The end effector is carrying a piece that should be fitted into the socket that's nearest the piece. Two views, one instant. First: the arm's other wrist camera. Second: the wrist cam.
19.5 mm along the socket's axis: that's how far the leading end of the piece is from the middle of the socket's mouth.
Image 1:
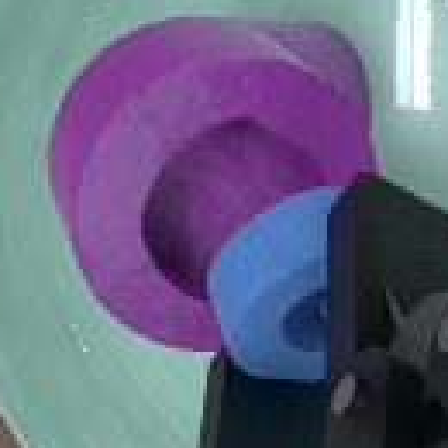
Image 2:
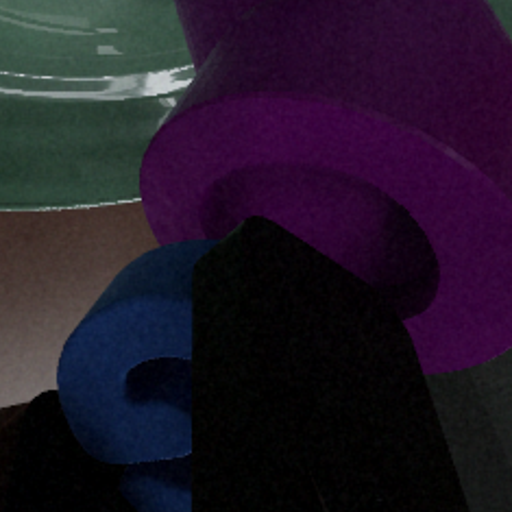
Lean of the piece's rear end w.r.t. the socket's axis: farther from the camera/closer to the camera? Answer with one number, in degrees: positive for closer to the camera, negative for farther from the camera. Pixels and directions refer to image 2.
+23

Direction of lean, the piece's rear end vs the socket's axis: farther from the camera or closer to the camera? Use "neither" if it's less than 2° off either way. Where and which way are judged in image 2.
Closer

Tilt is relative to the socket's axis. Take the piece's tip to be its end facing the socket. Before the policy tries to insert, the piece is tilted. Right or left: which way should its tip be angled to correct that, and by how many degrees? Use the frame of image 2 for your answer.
Right, 2 degrees

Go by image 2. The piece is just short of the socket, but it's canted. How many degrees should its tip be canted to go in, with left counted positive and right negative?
-2°

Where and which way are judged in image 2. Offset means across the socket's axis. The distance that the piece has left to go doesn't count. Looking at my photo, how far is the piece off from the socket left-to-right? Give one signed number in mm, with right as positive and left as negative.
-5.2 mm
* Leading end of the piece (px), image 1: (303, 260)
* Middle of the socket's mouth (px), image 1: (234, 215)
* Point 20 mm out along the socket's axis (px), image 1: (272, 266)
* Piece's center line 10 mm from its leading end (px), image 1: (323, 310)
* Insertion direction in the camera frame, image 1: [-0.37, -0.48, 0.80]
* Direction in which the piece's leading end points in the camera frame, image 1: [-0.32, -0.78, 0.54]
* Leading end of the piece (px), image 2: (227, 358)
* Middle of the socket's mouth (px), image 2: (313, 253)
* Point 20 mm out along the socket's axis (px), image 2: (266, 383)
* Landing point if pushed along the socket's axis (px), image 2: (278, 236)
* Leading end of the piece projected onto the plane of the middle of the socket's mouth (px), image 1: (263, 211)

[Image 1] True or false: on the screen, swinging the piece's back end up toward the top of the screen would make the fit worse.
False

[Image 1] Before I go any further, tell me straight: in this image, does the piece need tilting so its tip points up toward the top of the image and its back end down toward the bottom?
No
